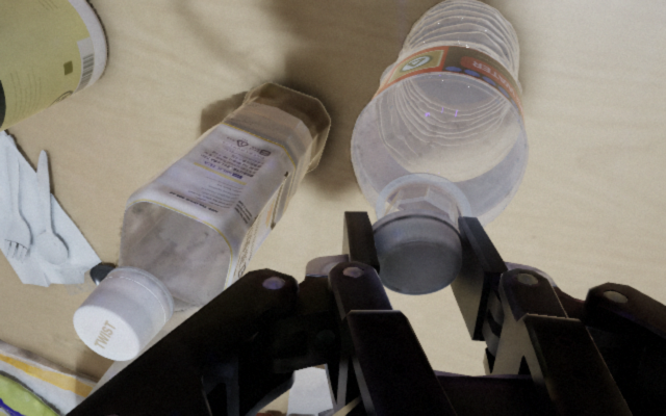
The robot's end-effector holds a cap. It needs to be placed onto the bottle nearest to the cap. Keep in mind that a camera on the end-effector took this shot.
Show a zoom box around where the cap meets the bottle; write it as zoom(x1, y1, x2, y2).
zoom(340, 150, 510, 320)
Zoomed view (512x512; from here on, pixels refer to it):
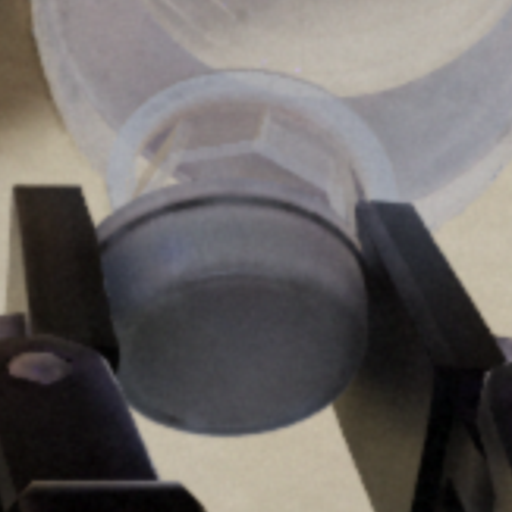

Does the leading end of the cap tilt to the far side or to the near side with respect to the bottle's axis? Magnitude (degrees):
Near side, 5°

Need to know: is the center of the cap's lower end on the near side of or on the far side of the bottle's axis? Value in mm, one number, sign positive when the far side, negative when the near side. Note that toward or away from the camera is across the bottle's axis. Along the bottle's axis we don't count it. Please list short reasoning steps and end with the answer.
Leading end at [216, 278], bottle at [240, 239]
Gap along the axis ≈ 3.8 mm
Pushed straight on, it lands at [221, 257]
Its miss has a component of 21.9 px to the far side
Scale that way ≈ 7.91 px/mm
Offset = 21.9 / 7.91 = 2.8 mm
Answer: 2.8

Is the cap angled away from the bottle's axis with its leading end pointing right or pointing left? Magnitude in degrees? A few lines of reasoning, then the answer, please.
Leading end at [216, 278]
10 mm back along its center line: [227, 347]
If it were straight, that would be at [201, 336]
The difference has a component of 28.0 px right
At about 10.47 px/mm, that's 28.0 / 10.47 = 2.7 mm
Its rear end leans asin(2.7 / 10) = 16° that way, so its leading end points left
Answer: Left, 16°
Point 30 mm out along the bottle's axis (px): [196, 426]
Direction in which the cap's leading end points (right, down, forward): [0.01, -0.63, 0.78]
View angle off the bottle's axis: 34°
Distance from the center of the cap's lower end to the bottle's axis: 3.1 mm
